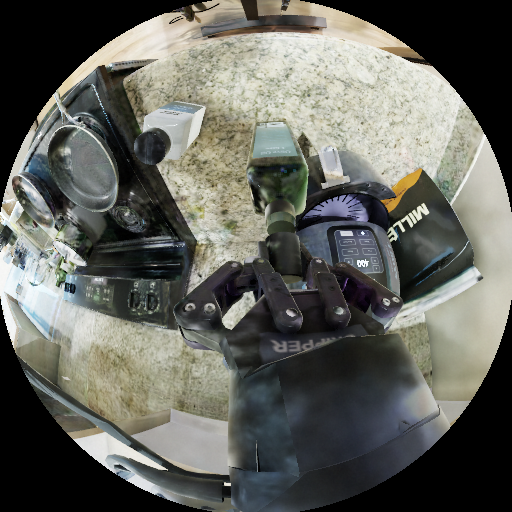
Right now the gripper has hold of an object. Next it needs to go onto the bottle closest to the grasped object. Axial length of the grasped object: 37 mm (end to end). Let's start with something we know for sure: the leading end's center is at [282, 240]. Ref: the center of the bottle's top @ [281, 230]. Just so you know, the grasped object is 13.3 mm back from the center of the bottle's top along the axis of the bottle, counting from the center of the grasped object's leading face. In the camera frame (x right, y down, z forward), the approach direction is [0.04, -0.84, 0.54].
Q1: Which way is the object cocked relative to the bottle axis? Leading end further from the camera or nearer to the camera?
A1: Nearer
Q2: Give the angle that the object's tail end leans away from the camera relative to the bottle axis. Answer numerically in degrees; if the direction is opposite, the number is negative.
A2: 11
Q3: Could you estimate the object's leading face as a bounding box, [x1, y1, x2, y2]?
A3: [265, 231, 298, 247]
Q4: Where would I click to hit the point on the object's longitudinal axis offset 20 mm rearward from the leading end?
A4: [283, 260]
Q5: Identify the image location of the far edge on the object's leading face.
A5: [282, 247]
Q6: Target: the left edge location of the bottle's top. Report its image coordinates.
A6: [267, 231]
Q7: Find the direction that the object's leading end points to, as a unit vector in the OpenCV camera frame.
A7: [0.00, -0.92, 0.38]
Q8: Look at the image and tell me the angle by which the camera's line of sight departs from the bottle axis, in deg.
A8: 49
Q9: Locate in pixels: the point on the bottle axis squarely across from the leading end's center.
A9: [282, 241]
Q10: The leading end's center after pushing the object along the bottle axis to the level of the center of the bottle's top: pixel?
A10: [281, 229]
